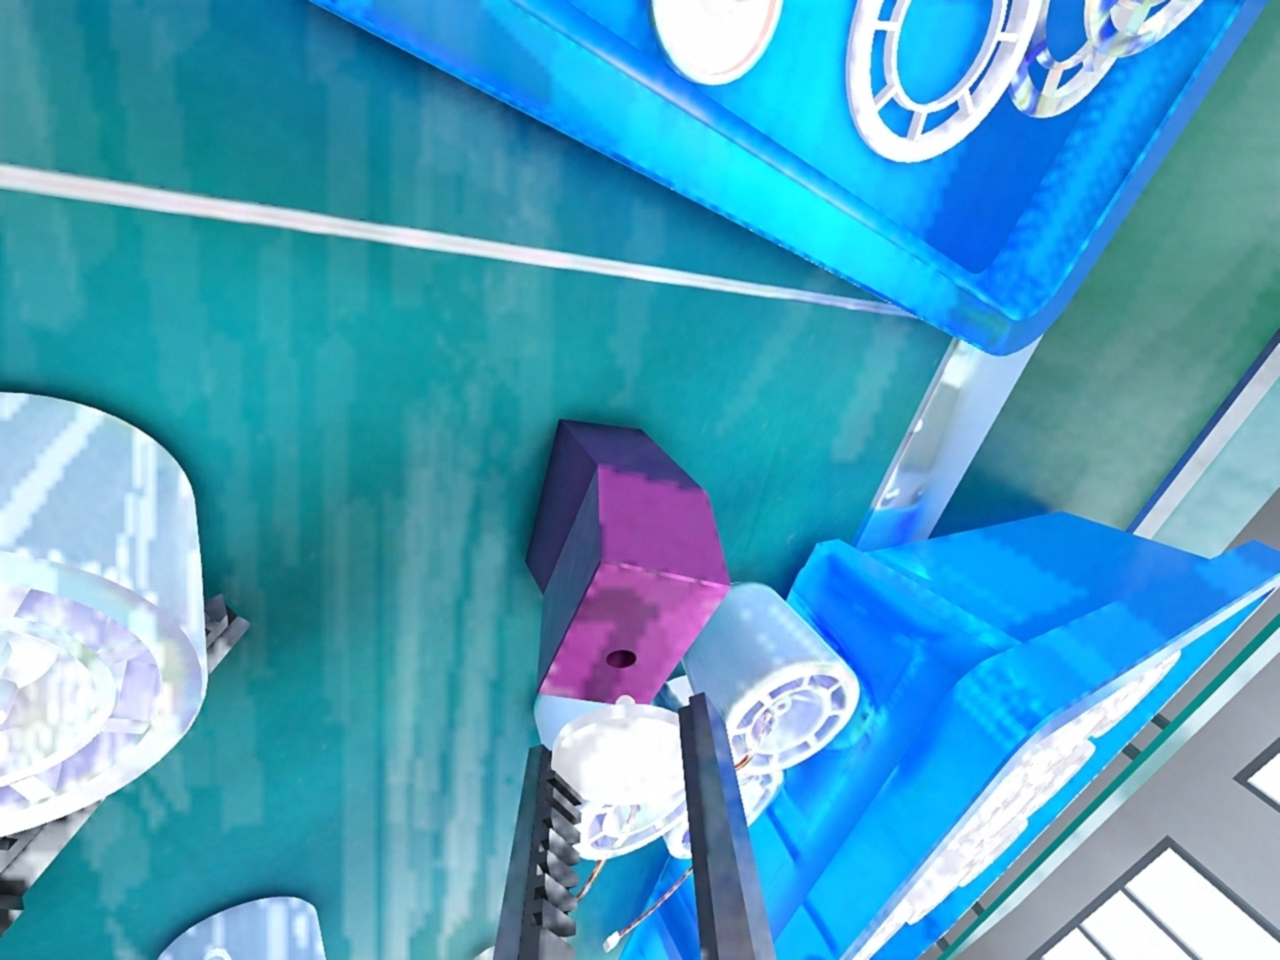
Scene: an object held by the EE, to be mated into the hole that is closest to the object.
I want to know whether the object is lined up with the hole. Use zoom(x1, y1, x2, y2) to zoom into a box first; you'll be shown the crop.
zoom(550, 600, 740, 790)
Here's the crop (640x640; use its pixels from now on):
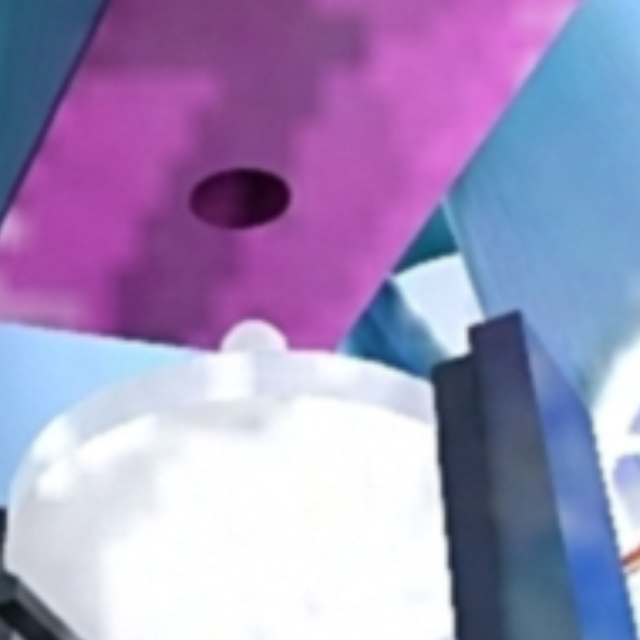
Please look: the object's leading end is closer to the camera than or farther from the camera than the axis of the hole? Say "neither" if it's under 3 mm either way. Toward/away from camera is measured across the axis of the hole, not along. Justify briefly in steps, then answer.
Leading end at [253, 335], hole at [240, 199]
Gap along the axis ≈ 9.7 mm
Pushed straight in, it lands at [246, 214]
Its miss has a component of 15.3 px farther from the camera
Scale that way ≈ 7.93 px/mm
Offset = 15.3 / 7.93 = 1.9 mm
=> neither
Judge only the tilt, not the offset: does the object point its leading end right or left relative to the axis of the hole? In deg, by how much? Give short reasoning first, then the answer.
Leading end at [253, 335]
10 mm back along its center line: [258, 465]
If it were straight, that would be at [261, 473]
The difference has a component of 2.7 px left
At about 15.16 px/mm, that's 2.7 / 15.16 = 0.2 mm
Its tail end leans asin(0.2 / 10) = 1° that way, so its leading end points right
=> 1° right
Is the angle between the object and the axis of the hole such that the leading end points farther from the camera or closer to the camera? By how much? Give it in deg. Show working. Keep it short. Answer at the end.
Leading end at [253, 335]
10 mm back along its center line: [258, 465]
If it were straight, that would be at [261, 473]
The difference has a component of 7.7 px closer to the camera
At about 7.57 px/mm, that's 7.7 / 7.57 = 1.0 mm
Its tail end leans asin(1.0 / 10) = 6° that way, so its leading end points farther from the camera
=> 6° farther
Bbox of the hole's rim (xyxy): [188, 168, 291, 229]
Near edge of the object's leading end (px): [252, 314]
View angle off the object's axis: 54°
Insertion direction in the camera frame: [-0.07, -0.63, 0.78]
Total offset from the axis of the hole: 2.0 mm
